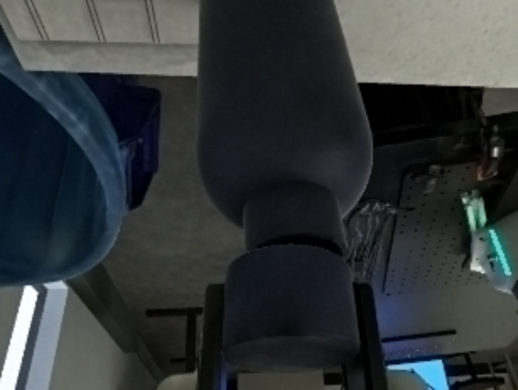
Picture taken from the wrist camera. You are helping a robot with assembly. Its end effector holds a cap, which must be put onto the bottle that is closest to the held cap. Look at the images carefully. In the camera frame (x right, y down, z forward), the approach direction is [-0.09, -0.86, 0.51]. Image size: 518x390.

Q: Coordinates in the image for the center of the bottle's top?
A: (297, 260)
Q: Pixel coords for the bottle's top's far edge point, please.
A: (299, 282)
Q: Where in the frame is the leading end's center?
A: (287, 275)
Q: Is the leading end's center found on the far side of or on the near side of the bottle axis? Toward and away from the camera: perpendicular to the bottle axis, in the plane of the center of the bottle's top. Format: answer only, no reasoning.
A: near side
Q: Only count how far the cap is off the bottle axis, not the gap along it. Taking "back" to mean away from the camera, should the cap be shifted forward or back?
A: back
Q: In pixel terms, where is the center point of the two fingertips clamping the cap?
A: (287, 287)
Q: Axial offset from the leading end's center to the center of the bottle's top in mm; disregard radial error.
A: 7 mm
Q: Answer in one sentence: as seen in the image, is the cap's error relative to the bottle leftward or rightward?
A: Its error is leftward.
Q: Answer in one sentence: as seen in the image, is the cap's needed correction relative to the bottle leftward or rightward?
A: Its needed correction is rightward.
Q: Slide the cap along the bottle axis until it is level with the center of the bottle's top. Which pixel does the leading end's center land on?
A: (285, 257)
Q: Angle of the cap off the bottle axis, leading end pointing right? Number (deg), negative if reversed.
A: 4
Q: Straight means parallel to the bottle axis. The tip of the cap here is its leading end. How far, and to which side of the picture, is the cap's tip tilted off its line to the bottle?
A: 4° to the right
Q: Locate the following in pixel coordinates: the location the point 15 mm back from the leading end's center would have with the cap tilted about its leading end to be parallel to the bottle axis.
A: (292, 318)
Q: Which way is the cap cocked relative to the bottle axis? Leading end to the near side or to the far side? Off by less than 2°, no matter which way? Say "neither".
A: neither
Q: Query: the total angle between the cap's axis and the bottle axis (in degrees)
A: 4°
